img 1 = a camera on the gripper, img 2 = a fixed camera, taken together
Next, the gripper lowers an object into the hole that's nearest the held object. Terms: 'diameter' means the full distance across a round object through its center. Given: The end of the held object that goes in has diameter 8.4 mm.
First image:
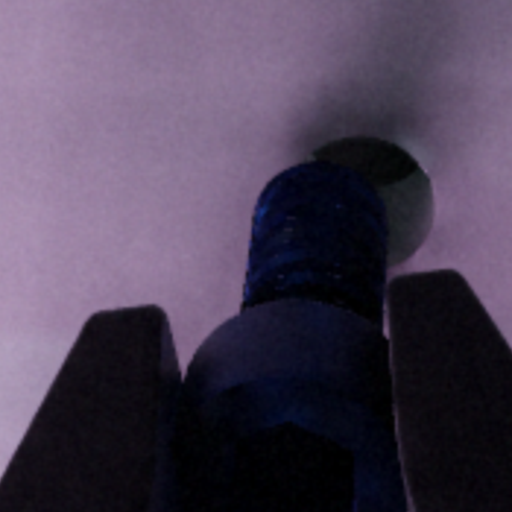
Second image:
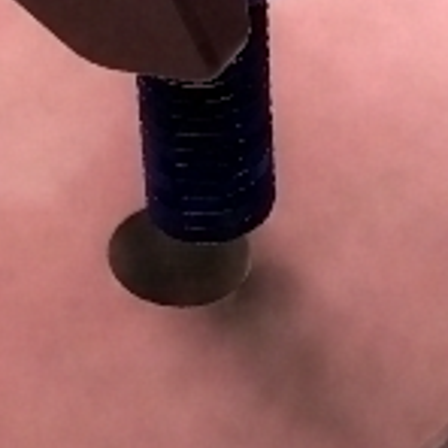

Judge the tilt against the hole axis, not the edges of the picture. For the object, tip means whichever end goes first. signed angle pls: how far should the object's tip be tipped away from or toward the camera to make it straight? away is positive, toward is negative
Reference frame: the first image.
+5°

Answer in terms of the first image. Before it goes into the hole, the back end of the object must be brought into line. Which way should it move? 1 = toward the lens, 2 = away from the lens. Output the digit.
1

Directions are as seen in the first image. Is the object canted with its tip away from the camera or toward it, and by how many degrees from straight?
Tip toward the camera, 5°

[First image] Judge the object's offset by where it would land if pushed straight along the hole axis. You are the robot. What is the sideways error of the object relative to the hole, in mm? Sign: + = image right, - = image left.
-2.4 mm

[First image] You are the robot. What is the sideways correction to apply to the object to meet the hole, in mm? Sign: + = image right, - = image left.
+2.4 mm
